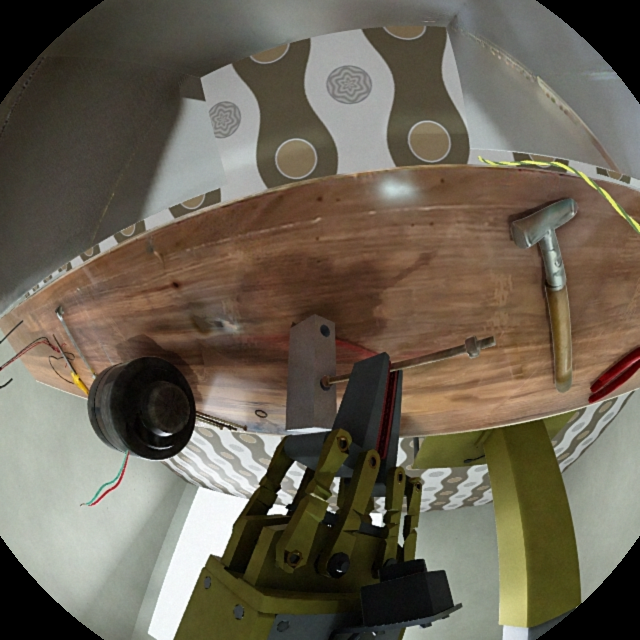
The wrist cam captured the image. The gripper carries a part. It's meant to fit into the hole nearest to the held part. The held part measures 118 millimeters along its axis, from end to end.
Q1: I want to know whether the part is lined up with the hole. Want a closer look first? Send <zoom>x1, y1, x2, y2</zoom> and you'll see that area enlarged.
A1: <zoom>280, 340, 380, 440</zoom>
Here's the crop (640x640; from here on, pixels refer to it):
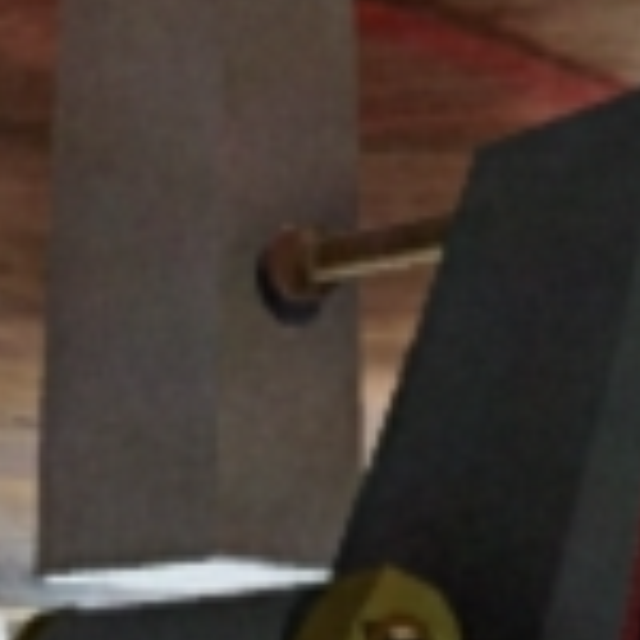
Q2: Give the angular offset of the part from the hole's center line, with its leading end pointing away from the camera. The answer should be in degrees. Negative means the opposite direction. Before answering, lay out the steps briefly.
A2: If it were straight, the part would be seen about 44° from end-on
It's seen about 43° from end-on
Its rear end leans 44 - 43 = 1° toward the camera, so its leading end points away from the camera
Answer: 1
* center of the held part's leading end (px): (288, 265)
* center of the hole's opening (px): (290, 281)
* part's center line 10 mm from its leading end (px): (351, 252)
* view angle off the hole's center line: 44°
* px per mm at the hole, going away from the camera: 6.4
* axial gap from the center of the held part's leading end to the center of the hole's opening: 0.4 mm
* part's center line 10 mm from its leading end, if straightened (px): (350, 246)
